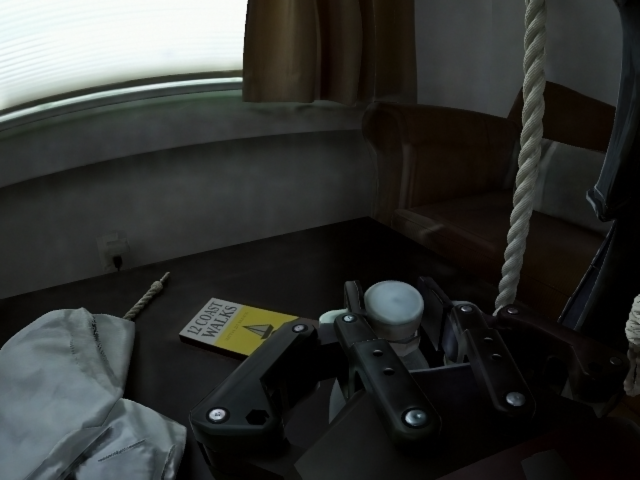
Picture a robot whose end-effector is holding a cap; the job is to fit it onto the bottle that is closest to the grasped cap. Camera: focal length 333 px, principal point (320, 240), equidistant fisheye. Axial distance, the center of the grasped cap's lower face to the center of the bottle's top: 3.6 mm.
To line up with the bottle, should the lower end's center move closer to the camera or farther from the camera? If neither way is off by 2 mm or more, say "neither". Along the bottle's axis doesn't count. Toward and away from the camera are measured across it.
closer
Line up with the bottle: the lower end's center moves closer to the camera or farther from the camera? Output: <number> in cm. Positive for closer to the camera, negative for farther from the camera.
0.32
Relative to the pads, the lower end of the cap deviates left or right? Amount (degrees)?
right, 1.2 deg
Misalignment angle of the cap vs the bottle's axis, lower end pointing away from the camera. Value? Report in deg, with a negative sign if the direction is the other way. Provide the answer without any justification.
11.7
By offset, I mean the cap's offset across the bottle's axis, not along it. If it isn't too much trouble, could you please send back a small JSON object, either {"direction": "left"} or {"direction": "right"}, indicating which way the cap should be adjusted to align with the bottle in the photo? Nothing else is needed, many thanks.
{"direction": "right"}
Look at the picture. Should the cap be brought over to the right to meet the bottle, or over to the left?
right
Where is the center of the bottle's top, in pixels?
(397, 327)
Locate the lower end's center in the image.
(391, 316)
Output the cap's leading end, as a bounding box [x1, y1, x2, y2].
[361, 295, 420, 340]
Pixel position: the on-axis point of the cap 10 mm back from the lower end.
(393, 303)
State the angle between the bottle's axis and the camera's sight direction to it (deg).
50.6 deg
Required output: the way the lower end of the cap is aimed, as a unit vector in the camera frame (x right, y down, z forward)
[0.05, 0.80, 0.60]
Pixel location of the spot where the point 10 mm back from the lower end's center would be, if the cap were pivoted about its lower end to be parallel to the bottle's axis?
(393, 300)
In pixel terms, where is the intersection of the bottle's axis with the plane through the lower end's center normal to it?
(398, 322)
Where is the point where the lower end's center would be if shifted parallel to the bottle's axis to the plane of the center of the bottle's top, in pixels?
(390, 322)
